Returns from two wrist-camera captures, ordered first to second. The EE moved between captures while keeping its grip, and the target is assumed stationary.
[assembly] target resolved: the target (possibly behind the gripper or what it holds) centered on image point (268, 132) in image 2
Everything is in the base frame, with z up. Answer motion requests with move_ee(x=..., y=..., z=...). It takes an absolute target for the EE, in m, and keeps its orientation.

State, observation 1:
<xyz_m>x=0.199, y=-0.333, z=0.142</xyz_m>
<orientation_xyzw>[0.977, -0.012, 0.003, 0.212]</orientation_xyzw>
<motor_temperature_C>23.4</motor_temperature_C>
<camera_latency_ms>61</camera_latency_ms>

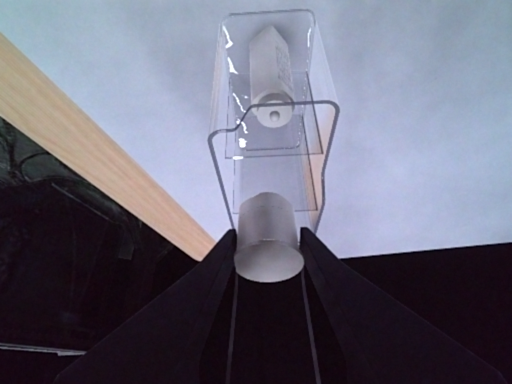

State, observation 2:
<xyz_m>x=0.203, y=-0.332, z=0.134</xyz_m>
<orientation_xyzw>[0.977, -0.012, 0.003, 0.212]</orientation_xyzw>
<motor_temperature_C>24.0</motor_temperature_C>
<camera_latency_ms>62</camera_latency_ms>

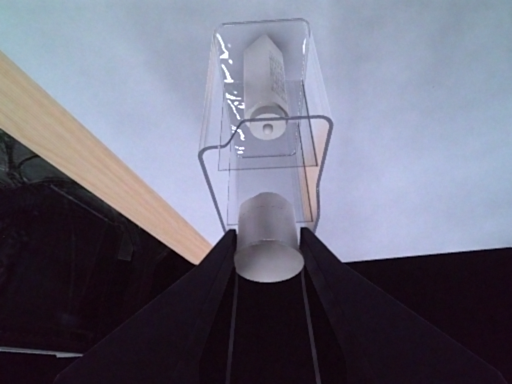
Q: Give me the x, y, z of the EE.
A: x=0.203, y=-0.332, z=0.134
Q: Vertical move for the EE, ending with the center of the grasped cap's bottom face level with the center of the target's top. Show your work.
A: Now at x=0.203, y=-0.332, z=0.134
Move by x=0.000, y=0.000, z=-0.047
x: 0.203 + 0.000 = 0.203
y: -0.332 + 0.000 = -0.332
z: 0.134 - 0.047 = 0.087
=> move_ee(x=0.203, y=-0.332, z=0.087)
